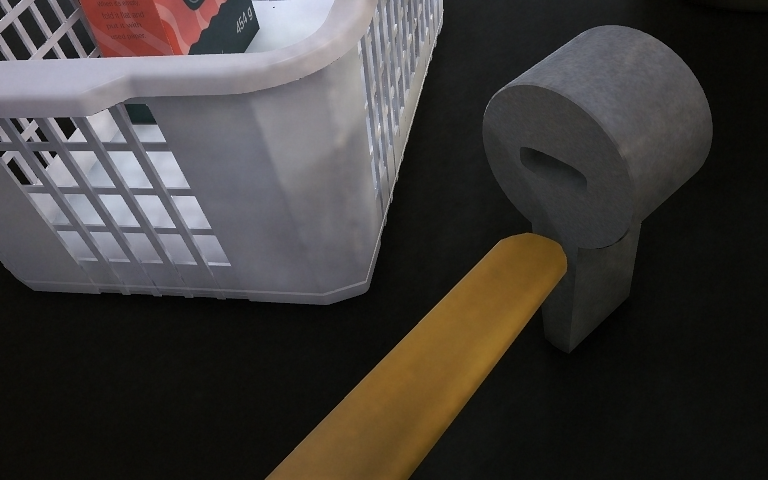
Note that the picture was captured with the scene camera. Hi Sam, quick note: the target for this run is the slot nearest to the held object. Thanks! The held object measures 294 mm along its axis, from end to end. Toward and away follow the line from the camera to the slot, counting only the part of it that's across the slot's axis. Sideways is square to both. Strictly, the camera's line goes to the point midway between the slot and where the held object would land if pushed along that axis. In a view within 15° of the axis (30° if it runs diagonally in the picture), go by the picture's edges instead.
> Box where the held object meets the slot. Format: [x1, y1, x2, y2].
[340, 60, 760, 480]
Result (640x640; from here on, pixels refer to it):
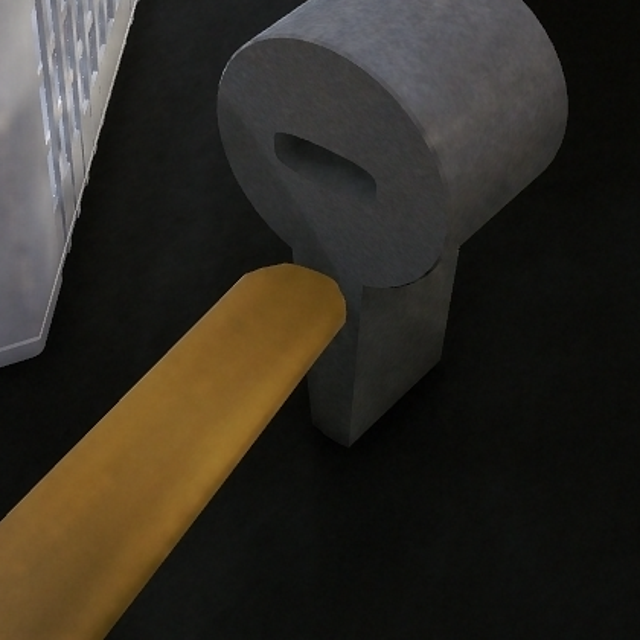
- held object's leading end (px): [307, 281]
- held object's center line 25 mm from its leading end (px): [240, 361]
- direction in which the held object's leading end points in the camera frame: [0.58, -0.52, 0.63]
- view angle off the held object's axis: 43°
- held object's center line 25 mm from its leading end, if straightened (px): [211, 363]
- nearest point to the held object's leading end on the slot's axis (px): [273, 207]
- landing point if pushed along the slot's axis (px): [355, 241]

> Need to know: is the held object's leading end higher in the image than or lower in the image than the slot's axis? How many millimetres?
13.8 mm lower

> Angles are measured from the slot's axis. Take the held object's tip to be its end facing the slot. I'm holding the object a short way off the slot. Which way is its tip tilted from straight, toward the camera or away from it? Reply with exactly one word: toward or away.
away

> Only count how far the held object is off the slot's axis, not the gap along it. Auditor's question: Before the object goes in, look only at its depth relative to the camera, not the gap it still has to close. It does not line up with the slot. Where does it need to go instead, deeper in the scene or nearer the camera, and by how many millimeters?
Nearer the camera, 6.9 mm

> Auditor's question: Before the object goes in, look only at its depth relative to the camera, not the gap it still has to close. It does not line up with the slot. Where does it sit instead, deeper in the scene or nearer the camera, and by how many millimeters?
Deeper in the scene, 6.9 mm
